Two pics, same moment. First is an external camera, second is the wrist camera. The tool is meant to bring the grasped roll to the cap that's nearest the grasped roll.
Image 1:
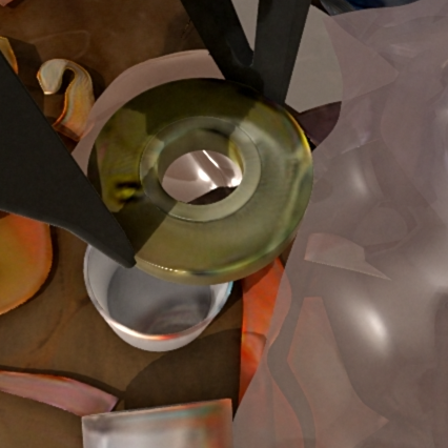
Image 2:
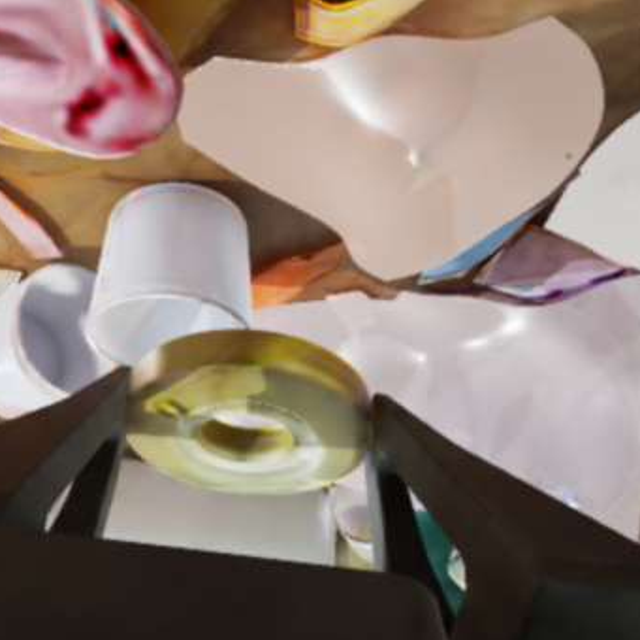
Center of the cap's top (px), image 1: [161, 264]
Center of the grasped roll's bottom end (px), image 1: [202, 185]
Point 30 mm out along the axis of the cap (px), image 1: [162, 224]
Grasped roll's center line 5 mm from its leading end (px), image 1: [201, 176]
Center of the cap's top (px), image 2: [169, 340]
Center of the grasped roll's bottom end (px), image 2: [247, 403]
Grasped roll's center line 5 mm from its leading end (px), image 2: [246, 421]
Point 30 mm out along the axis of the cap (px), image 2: [161, 454]
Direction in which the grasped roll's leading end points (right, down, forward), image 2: [0.11, -0.73, 0.68]
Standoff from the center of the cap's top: 18 mm
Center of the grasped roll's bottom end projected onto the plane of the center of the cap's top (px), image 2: [247, 338]
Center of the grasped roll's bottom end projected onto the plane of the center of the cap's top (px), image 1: [197, 212]

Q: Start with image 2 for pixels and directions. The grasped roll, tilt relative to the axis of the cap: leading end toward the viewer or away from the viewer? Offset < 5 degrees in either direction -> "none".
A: Away

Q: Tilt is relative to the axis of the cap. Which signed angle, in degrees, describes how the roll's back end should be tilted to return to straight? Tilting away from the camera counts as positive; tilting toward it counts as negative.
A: +8°

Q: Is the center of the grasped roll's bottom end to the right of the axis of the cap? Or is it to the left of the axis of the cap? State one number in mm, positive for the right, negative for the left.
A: 20

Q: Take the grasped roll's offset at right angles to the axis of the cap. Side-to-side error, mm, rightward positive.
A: 20 mm

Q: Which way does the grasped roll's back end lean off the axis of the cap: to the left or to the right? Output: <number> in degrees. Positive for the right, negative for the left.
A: -4

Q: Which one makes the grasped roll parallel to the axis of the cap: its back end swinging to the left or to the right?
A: Right

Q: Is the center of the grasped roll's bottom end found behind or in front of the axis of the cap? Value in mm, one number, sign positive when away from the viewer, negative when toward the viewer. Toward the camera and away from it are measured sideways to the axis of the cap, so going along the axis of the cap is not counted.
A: -3

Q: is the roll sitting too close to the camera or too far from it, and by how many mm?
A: too close to the camera, 3 mm

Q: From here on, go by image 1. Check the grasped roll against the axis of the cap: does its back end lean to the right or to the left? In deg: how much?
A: 9 degrees left

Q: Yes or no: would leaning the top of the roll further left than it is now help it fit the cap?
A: no
